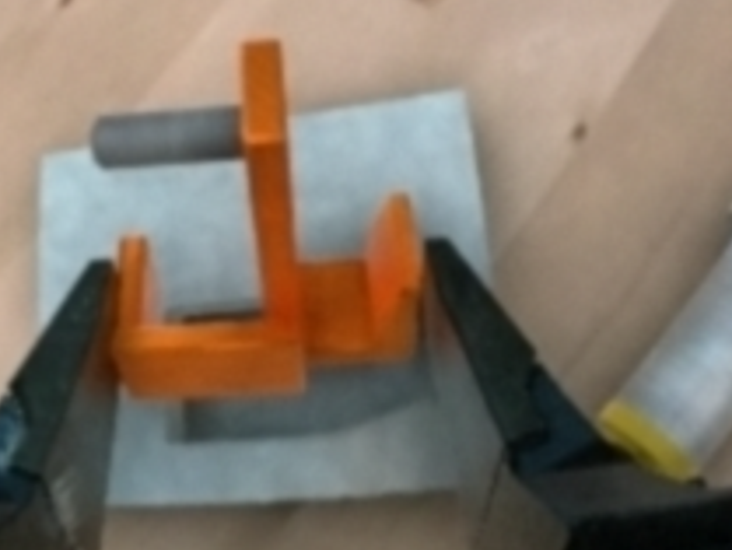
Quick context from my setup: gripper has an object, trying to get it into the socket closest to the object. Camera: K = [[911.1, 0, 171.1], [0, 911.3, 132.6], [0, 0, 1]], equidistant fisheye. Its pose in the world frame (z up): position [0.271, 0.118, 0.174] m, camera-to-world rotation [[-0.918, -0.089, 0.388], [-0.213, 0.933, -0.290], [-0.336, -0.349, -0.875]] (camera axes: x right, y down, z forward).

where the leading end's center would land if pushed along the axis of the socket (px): (282,342)
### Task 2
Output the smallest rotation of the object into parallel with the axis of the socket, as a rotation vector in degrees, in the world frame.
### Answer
[-24, 5, 0]
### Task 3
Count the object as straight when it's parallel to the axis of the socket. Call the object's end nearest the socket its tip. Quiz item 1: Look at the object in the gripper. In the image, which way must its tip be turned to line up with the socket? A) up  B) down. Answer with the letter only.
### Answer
A
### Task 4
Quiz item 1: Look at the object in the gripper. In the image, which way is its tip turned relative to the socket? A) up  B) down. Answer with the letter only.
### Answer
B
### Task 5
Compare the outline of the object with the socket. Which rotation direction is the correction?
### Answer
Clockwise
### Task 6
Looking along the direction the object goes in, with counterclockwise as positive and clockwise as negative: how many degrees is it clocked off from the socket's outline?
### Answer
2°
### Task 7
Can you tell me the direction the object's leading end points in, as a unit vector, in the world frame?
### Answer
[0.08, 0.40, -0.91]
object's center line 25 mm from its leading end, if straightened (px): (233,312)
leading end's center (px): (270,335)
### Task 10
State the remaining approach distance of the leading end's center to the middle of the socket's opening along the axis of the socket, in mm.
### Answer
Can't tell exactly when looking along the axis: roughly 5 to 24 mm. A look from the side would help.
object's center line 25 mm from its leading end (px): (261,256)
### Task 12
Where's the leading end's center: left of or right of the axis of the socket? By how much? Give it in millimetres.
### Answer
3.0 mm left
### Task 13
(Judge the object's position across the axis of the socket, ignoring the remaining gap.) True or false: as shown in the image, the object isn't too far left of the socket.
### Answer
False
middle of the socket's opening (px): (298,364)
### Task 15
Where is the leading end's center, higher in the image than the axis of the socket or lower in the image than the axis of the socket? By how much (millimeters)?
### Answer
4.5 mm higher
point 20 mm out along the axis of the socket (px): (274,351)
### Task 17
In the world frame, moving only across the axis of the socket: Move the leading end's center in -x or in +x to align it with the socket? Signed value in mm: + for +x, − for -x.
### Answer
-3.9
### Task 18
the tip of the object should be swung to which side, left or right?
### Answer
right
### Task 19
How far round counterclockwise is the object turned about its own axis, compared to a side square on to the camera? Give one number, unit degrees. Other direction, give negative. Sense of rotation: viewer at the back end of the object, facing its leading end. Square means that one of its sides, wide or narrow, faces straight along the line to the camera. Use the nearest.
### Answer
-4
